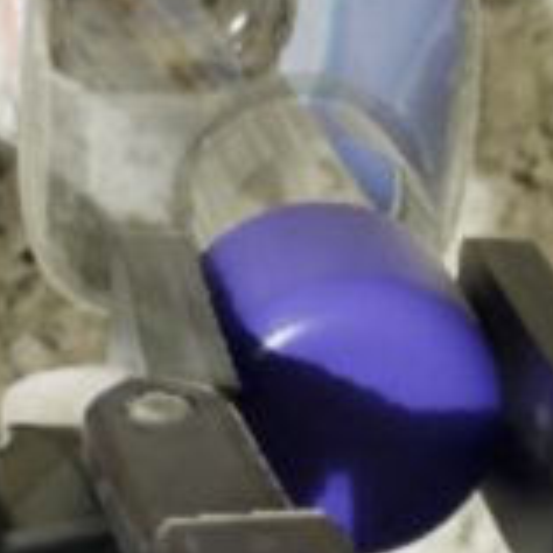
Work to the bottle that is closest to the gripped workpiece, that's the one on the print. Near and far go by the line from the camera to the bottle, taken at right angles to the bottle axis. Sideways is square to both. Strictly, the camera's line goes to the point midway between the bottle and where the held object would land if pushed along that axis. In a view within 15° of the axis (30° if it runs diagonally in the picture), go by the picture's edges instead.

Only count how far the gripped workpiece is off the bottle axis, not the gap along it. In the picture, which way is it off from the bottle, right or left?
left
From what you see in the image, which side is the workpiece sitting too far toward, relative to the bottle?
The left
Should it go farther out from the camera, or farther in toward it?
Farther in toward the camera, 2.7 mm.
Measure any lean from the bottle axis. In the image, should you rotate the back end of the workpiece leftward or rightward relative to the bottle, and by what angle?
Rightward, 2°
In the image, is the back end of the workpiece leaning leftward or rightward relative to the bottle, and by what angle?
Leftward, 2°
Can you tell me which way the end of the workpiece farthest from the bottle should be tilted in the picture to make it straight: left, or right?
Right
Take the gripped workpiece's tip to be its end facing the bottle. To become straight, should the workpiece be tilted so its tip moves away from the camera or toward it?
It should be tilted so its tip moves away from the camera.
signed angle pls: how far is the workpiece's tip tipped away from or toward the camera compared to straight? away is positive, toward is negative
-3°
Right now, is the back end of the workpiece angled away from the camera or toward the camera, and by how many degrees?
Away from the camera, 3 degrees
